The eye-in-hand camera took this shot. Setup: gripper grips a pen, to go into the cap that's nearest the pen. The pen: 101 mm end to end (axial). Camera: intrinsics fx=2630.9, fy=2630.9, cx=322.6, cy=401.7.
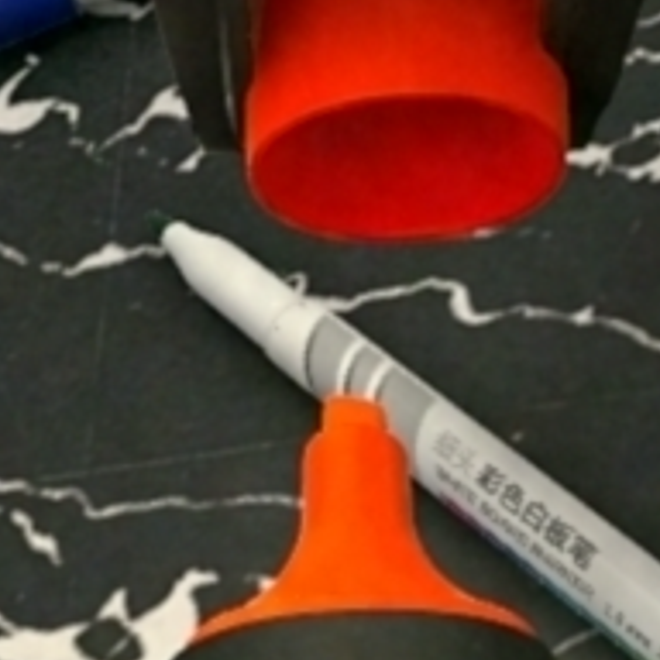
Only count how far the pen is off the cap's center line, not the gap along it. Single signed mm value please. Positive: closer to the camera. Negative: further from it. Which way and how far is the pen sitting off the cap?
2.2
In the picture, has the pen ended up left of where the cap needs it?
Yes
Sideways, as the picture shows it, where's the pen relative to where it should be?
Too far left
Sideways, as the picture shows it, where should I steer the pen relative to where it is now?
Further right
